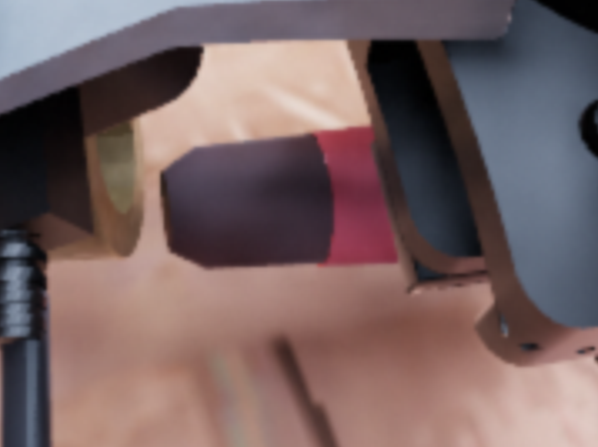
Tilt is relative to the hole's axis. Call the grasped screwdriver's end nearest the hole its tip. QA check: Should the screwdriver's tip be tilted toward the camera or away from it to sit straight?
The tip should be tilted 17° away from the camera.
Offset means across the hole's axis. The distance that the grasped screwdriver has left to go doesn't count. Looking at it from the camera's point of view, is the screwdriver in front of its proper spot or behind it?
behind
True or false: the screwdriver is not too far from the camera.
False
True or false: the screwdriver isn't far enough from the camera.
False
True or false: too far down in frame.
True
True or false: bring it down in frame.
False
